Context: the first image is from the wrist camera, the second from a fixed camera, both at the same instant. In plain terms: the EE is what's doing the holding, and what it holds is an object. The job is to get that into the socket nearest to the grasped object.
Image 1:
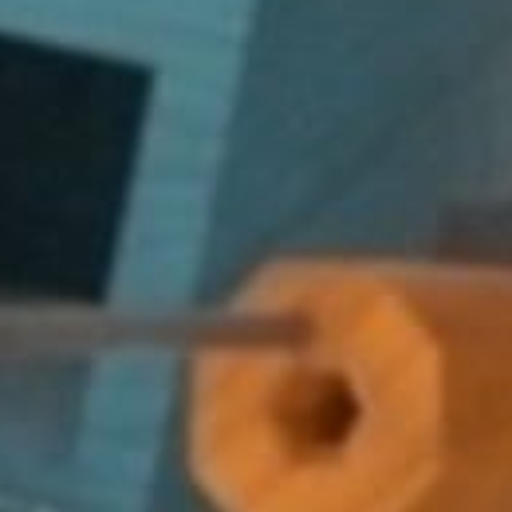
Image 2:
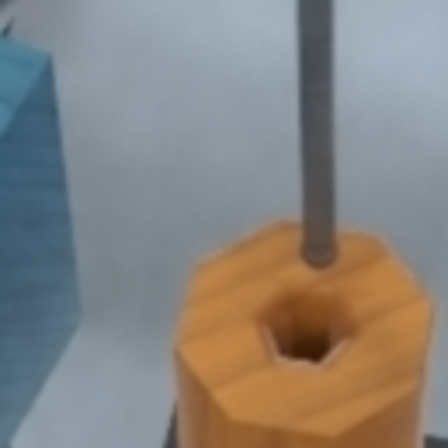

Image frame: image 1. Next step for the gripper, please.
Move the object 6.0 mm toward the bottom of the picture. Then guide it straight in.
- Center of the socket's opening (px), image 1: (314, 410)
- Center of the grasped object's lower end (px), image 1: (307, 330)
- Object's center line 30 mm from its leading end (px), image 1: (48, 332)
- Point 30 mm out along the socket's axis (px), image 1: (66, 415)
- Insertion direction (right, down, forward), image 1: [0.37, 0.09, 0.92]
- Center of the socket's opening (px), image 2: (305, 324)
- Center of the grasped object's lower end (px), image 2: (319, 261)
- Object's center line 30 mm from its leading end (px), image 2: (316, 42)
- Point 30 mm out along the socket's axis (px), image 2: (310, 108)
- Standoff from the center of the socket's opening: 1.3 mm
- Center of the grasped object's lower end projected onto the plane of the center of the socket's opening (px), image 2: (319, 269)
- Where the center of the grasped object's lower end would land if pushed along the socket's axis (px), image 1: (317, 330)
